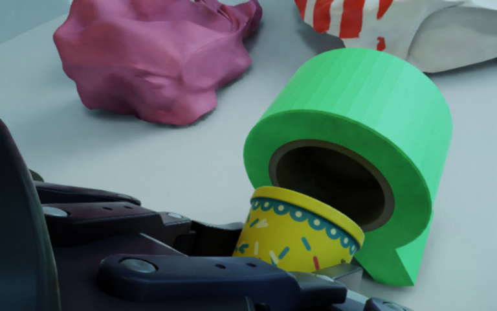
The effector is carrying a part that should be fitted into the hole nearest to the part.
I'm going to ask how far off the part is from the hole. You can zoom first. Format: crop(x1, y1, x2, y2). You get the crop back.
crop(200, 70, 420, 290)
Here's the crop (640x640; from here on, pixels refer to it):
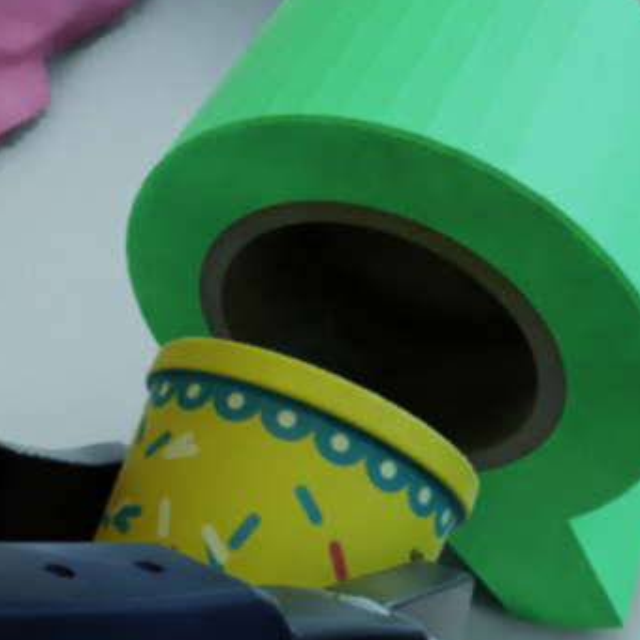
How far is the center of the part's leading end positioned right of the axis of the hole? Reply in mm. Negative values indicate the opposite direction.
-2.4
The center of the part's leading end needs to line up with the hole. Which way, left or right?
Right
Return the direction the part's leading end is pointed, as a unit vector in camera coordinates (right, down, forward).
[0.43, -0.84, 0.34]
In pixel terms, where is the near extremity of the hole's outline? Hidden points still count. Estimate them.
[423, 245]
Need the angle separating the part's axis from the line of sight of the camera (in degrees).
74
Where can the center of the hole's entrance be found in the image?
[369, 347]
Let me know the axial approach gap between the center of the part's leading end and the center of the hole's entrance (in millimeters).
16.9
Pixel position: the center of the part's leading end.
[312, 421]
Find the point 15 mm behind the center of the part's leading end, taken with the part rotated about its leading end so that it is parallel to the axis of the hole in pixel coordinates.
[267, 506]
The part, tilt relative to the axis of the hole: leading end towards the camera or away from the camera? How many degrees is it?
18 degrees towards
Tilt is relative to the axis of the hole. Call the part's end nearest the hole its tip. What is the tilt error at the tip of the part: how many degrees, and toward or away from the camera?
18° toward the camera
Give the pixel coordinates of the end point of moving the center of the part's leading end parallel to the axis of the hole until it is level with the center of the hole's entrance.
[356, 336]
